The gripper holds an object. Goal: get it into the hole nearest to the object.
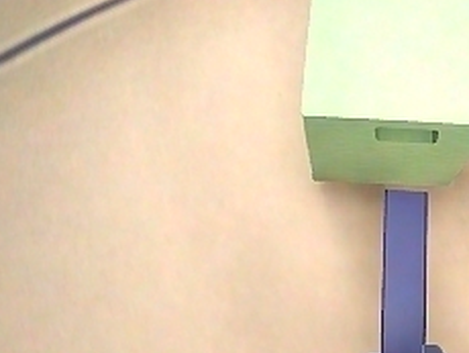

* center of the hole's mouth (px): (406, 135)
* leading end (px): (406, 190)
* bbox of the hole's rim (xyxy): [374, 127, 438, 143]
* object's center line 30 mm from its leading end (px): (403, 332)
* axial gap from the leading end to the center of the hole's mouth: 10.4 mm
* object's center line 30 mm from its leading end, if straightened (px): (404, 332)
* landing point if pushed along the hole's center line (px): (407, 143)
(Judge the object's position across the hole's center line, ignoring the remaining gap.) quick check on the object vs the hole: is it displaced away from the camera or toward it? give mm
away from the camera, 5.4 mm
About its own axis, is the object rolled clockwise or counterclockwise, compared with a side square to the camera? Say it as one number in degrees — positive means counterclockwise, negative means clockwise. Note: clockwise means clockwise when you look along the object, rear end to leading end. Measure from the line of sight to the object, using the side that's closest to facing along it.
-6
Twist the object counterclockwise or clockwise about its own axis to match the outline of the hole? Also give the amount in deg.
0°
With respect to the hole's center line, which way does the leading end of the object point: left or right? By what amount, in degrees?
right, 1°
